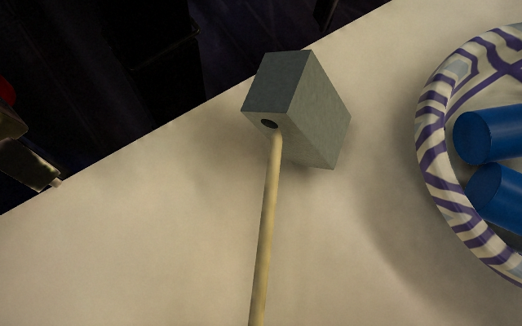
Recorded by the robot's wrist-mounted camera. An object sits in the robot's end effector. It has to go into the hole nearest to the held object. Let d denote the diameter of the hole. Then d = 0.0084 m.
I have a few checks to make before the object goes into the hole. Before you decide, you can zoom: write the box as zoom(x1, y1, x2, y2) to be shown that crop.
zoom(240, 90, 340, 190)
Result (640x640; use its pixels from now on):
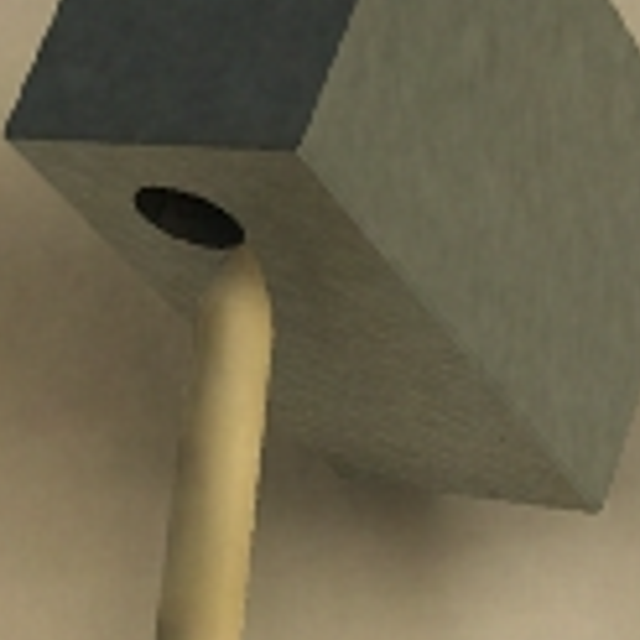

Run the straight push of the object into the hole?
Not yet. Tilt the object's tail end 14° to the left and 2° away from the viewer, pivoting on its leading end. Move the object 4.3 mm to the left and 2.2 mm away from the viewer. Then slide it straight in.

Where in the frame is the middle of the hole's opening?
[188, 218]

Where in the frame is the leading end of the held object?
[241, 252]

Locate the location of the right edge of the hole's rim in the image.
[244, 240]

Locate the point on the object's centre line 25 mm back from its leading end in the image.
[202, 595]

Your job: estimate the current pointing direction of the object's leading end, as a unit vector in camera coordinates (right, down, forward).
[0.12, -0.94, 0.32]

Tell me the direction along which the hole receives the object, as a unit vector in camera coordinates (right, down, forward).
[0.35, -0.89, 0.29]

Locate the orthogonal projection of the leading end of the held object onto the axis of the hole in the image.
[179, 241]
